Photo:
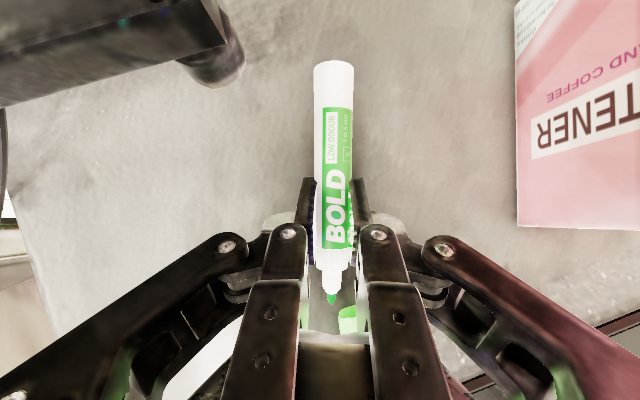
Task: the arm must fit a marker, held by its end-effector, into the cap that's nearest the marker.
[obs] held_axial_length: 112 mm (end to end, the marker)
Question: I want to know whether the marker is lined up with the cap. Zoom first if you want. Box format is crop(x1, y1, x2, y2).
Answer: crop(270, 220, 390, 340)
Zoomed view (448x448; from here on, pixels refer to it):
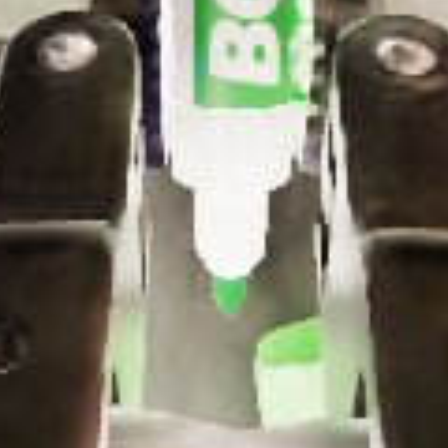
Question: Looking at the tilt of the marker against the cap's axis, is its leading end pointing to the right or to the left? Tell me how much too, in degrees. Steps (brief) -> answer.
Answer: Leading end at (229, 312)
30 mm back along its center line: (231, 91)
If it were straight, that would be at (182, 90)
The difference has a component of 48.2 px to the right
At about 7.5 px/mm, that's 48.2 / 7.5 = 6.4 mm
Its tail end leans asin(6.4 / 30) = 12° that way, so its leading end points to the left
So: left, 12°
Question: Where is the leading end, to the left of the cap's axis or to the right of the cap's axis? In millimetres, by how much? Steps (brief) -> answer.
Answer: Leading end at (229, 312), cap at (306, 341)
Gap along the axis ≈ 6.9 mm
Pushed straight in, it lands at (240, 365)
Its miss has a component of 69.7 px to the left
Scale that way ≈ 7.43 px/mm
Offset = 69.7 / 7.43 = 9.4 mm
So: left, 9.4 mm
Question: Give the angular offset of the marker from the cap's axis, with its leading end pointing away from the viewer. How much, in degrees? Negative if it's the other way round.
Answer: 9
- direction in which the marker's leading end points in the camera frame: [0.00, 1.00, 0.08]
